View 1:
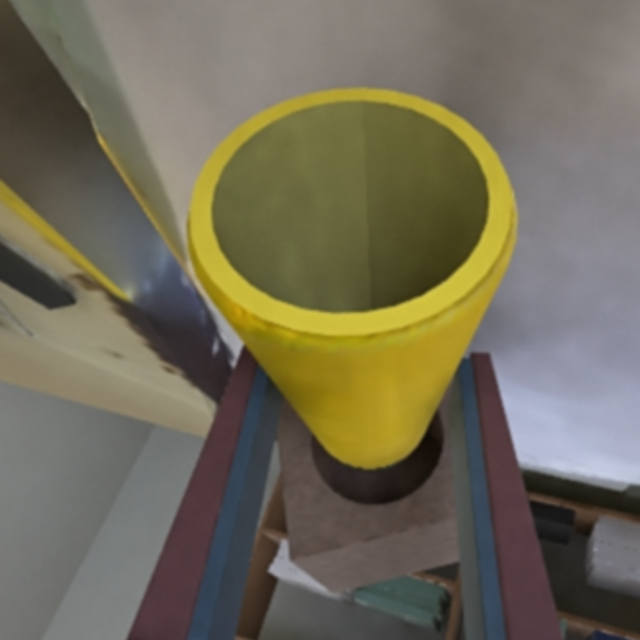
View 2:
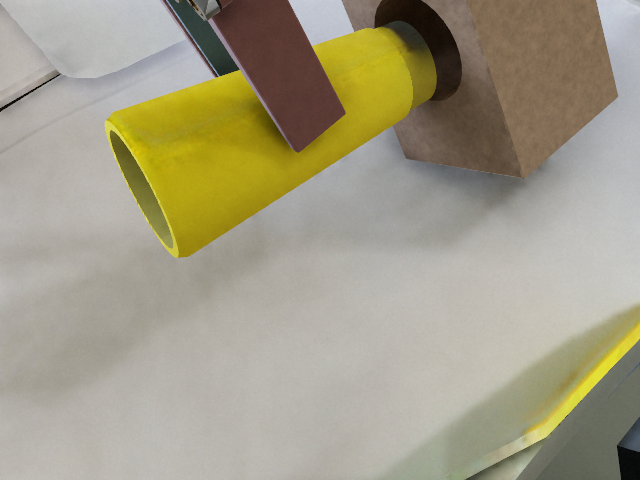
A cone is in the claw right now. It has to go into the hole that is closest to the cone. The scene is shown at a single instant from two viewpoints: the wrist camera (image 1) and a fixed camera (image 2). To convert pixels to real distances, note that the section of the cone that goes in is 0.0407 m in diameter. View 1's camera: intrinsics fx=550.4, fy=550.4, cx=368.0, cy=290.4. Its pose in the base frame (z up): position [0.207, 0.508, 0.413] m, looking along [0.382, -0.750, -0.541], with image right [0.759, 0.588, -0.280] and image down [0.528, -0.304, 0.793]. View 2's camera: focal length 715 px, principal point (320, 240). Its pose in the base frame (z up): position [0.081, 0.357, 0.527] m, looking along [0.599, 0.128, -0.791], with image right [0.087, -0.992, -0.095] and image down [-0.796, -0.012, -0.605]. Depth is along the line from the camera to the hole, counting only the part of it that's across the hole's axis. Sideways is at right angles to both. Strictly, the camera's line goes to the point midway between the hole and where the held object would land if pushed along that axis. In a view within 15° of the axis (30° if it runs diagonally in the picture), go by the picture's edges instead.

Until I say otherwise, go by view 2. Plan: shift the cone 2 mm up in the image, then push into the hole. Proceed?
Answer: No. Tilt the cone's tail end 9 degrees down in the image and 3 degrees toward the camera, pivoting on its leading end. Then make that move, and guide it straight in.
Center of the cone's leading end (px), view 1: (371, 422)
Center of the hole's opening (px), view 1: (376, 435)
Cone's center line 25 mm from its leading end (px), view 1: (368, 395)
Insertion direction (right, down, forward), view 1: [0.16, 0.59, 0.79]
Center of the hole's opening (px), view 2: (416, 49)
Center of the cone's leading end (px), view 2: (409, 61)
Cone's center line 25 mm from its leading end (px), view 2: (355, 87)
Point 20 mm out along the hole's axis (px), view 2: (379, 75)
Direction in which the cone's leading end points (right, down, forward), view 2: [0.83, -0.46, 0.32]
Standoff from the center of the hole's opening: 5 mm
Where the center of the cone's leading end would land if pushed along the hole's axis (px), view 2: (418, 55)
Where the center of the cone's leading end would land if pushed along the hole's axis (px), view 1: (374, 429)
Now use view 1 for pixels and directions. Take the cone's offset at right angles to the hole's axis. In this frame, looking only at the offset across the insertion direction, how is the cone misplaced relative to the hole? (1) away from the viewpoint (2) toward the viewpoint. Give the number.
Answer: 1
